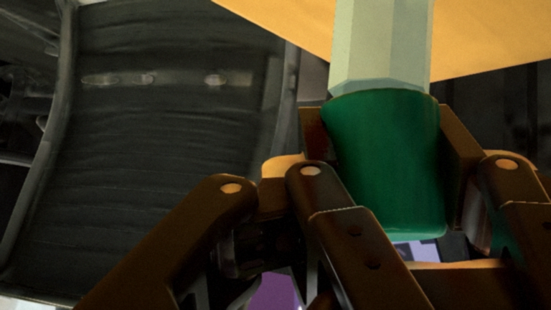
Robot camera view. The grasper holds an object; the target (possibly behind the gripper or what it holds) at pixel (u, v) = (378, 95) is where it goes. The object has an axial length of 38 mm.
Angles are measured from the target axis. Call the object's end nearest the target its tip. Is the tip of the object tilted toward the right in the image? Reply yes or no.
no
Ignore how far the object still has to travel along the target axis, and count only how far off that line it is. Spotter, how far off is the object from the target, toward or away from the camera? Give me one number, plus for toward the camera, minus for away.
-3 mm
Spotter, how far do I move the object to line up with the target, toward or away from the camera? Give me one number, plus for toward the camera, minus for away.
+3 mm
